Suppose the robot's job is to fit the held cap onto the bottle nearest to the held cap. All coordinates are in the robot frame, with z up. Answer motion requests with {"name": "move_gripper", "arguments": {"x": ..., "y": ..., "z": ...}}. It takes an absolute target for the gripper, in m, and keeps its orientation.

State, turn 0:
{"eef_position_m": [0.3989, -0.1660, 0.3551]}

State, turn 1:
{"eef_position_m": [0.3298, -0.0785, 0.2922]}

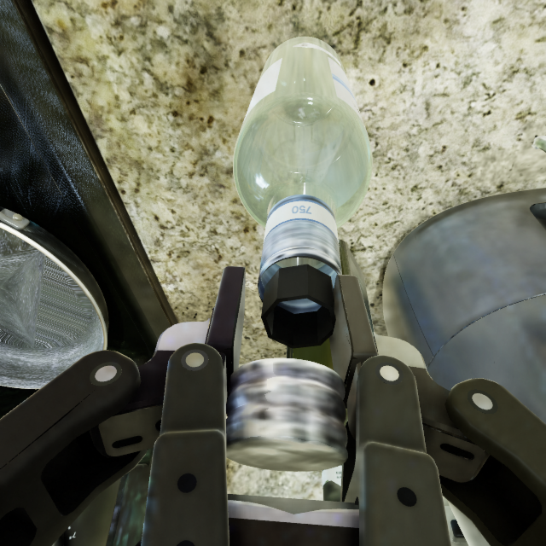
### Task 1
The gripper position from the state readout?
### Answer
[0.3298, -0.0785, 0.2922]
